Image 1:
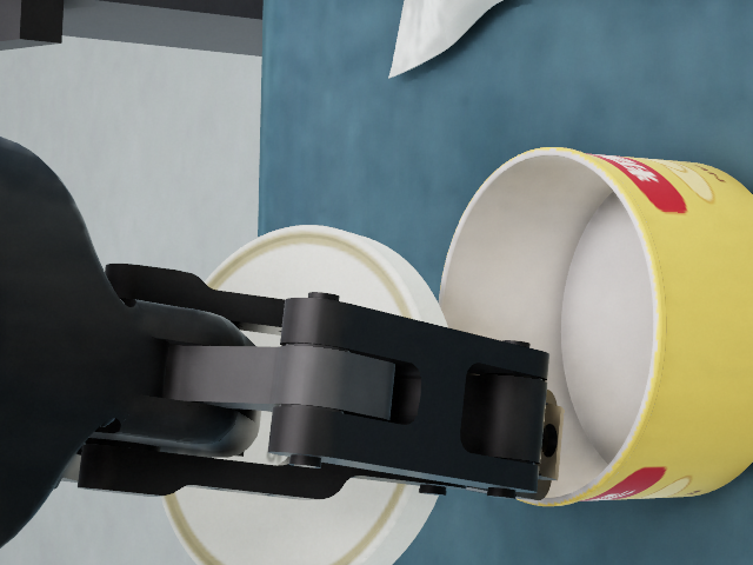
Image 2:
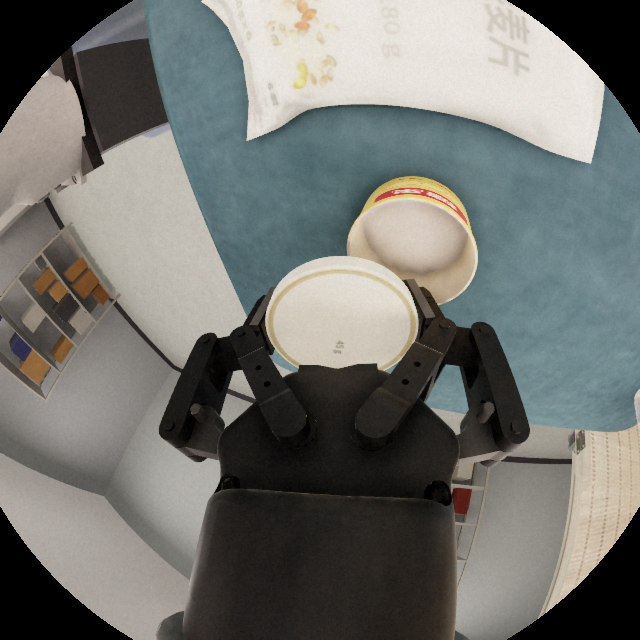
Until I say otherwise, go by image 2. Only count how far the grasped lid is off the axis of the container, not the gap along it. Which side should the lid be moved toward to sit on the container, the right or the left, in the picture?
right

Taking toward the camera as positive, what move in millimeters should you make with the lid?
23.7 mm

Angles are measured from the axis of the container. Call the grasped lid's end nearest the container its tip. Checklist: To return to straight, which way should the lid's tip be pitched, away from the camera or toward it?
The tip should be pitched 11.3° toward the camera.

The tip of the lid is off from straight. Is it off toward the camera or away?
away

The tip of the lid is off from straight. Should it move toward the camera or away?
toward

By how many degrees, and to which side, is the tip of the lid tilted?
14.0° to the left

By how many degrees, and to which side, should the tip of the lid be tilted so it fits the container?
14.0° to the right

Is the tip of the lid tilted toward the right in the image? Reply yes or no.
no
